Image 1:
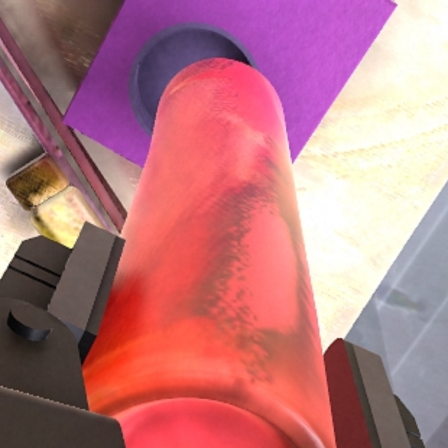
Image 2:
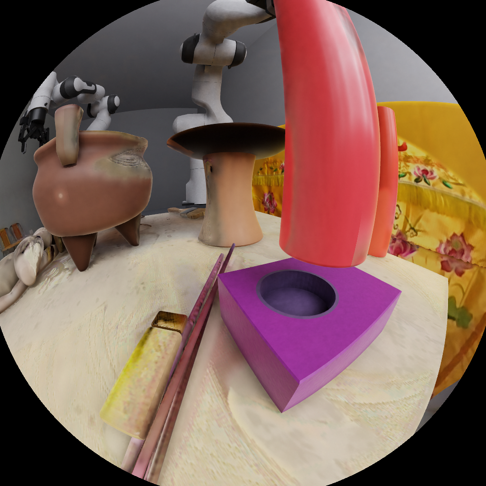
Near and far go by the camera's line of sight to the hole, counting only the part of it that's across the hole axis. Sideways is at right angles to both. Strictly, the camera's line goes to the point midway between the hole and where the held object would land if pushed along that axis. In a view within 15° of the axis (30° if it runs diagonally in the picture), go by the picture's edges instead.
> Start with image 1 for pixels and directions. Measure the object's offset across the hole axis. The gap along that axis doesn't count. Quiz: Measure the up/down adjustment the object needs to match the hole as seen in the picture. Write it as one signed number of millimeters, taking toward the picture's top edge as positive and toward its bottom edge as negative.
+2.7 mm
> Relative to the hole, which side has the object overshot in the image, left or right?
Right
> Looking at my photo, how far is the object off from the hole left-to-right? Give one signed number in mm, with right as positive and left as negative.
+8.6 mm
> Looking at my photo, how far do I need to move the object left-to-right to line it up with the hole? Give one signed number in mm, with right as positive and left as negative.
-8.6 mm
